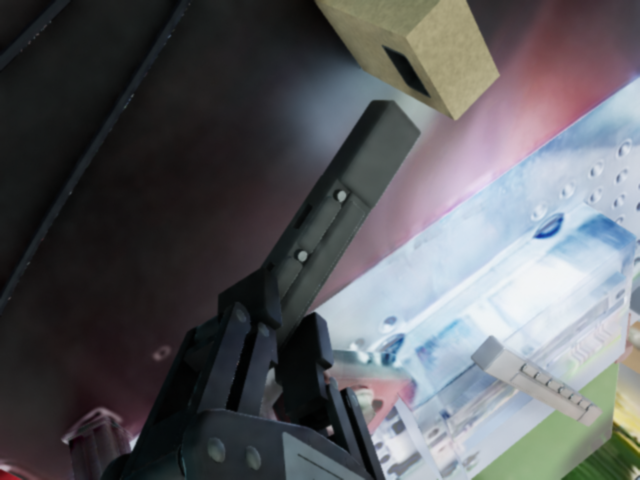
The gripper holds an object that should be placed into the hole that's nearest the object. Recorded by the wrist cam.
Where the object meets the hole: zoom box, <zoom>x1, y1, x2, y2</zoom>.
<zoom>220, 10, 520, 310</zoom>
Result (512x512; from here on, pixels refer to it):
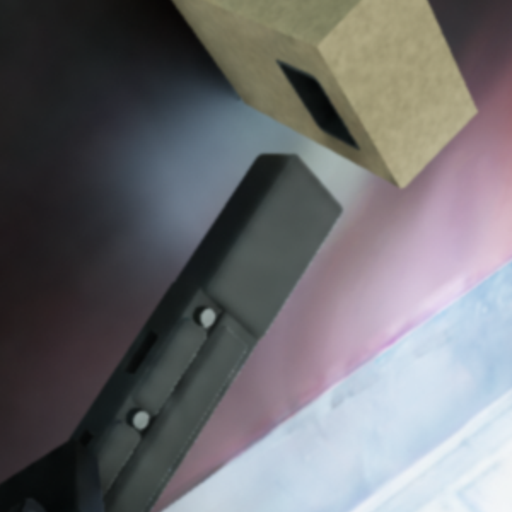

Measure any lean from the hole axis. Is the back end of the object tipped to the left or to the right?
right

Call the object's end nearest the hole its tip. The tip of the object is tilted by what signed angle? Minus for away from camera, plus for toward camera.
-13°

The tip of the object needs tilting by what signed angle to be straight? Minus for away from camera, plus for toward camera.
+13°

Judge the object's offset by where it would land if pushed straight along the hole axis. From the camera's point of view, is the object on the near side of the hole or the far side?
The far side.

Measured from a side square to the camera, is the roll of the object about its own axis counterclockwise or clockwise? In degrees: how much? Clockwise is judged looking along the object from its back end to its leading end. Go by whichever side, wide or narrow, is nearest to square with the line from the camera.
34° clockwise

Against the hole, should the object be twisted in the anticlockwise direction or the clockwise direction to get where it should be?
clockwise

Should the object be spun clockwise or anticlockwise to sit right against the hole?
clockwise

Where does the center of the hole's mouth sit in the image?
(318, 105)

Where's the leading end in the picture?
(303, 180)

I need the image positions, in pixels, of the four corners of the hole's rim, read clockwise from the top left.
(278, 62), (316, 80), (357, 147), (319, 127)

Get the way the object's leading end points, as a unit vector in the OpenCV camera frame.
[0.54, -0.83, 0.14]

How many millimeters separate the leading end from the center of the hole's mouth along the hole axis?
11 mm

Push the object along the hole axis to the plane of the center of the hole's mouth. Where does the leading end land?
(343, 138)

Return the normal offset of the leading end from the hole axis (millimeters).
9

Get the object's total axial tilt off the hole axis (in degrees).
16
